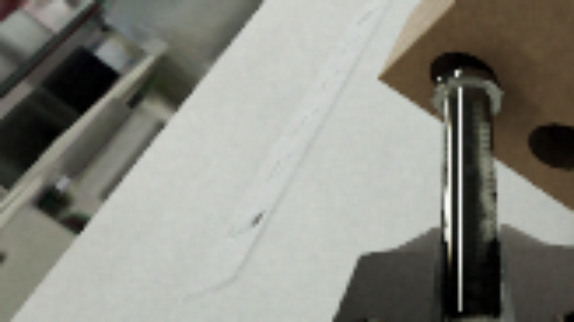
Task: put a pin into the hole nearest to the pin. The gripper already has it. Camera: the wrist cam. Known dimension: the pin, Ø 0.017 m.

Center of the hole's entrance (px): (463, 78)
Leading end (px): (467, 91)
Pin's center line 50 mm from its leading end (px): (470, 287)
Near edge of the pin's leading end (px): (475, 67)
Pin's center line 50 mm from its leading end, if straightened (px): (398, 278)
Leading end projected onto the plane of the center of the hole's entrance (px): (471, 78)
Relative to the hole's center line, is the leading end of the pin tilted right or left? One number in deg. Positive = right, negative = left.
-16
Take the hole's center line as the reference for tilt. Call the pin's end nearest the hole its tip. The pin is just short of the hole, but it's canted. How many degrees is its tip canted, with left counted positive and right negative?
+16°
